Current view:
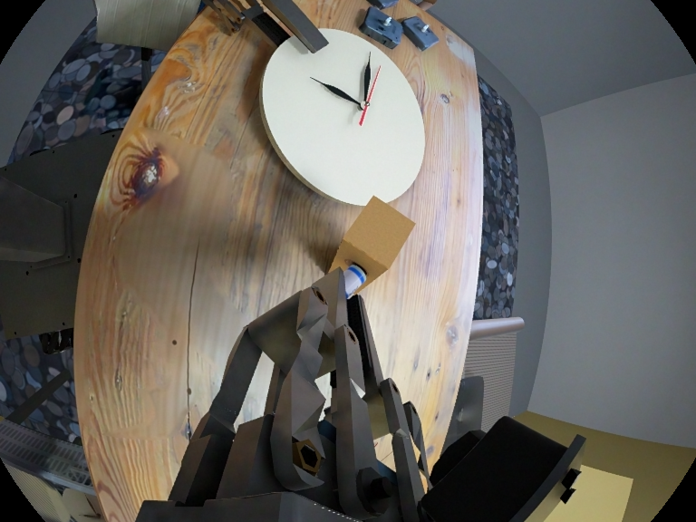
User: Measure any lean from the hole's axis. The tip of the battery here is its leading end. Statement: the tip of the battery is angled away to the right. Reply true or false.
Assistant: true
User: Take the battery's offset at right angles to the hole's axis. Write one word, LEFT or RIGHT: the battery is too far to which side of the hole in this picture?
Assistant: RIGHT
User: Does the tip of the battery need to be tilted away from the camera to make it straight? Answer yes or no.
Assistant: no
